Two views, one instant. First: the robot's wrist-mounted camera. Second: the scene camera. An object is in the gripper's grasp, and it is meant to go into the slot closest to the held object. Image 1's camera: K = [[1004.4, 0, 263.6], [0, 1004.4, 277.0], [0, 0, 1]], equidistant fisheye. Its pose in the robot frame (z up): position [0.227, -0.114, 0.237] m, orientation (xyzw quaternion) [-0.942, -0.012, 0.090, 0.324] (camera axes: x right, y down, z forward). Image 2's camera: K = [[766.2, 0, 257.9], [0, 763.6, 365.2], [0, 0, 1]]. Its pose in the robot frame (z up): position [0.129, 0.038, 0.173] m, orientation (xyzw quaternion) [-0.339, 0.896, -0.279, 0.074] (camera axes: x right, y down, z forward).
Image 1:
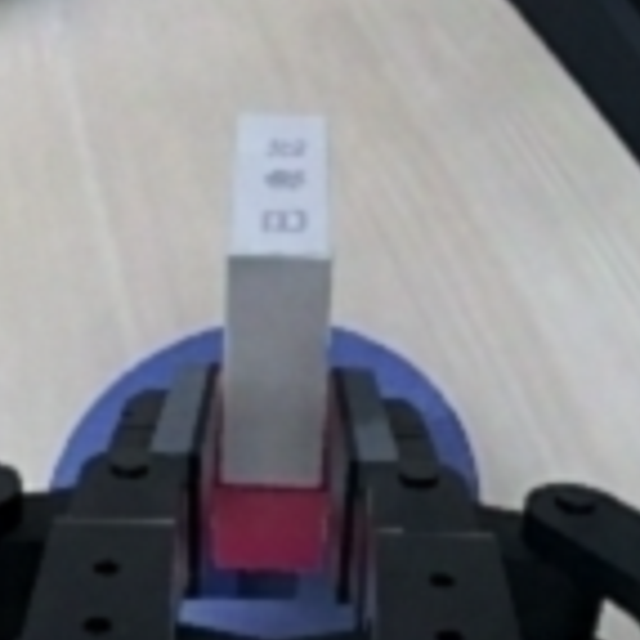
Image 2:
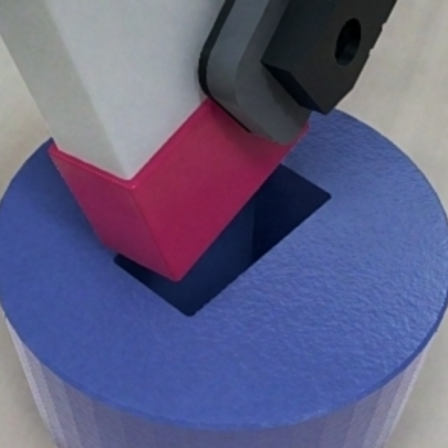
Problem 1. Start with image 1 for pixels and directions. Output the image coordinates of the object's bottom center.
[270, 480]
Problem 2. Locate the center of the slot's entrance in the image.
[253, 500]
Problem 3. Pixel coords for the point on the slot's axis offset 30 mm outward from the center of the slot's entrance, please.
[221, 419]
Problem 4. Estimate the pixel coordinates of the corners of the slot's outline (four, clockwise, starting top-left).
[215, 409], [309, 408], [296, 600], [193, 597]
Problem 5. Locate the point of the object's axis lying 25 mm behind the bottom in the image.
[274, 384]
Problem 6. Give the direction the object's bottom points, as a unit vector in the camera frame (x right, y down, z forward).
[-0.02, 0.76, 0.65]
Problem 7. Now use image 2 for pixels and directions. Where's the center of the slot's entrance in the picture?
[226, 226]
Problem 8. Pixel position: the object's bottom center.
[208, 184]
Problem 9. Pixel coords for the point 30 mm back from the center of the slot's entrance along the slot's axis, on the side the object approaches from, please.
[231, 84]
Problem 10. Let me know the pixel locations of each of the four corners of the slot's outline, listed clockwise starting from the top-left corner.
[110, 260], [258, 149], [333, 196], [189, 318]
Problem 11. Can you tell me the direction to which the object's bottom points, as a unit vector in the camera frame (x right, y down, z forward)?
[0.20, 0.49, 0.85]
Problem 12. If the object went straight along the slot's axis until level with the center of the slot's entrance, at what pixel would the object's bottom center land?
[207, 215]
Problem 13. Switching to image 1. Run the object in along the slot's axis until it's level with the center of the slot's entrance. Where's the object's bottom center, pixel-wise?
[276, 498]
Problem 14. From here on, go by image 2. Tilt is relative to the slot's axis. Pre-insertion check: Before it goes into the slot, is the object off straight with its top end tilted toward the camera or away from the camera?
Its top end is tilted 3° toward the camera.
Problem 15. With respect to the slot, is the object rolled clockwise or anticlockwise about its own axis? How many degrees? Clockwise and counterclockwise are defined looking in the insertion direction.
4° anticlockwise
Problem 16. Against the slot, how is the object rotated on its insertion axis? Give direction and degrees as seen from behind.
Anticlockwise 4°
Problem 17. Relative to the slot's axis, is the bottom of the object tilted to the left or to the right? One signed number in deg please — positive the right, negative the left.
15
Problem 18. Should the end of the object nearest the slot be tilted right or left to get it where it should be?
left
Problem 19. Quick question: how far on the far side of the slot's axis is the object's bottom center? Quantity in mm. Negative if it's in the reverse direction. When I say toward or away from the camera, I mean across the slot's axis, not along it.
3
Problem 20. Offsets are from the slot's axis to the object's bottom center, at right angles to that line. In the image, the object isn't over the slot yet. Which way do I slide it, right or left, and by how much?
Right, 3 mm
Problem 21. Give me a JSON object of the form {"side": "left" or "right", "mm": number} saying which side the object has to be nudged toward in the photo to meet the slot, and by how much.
{"side": "right", "mm": 3}
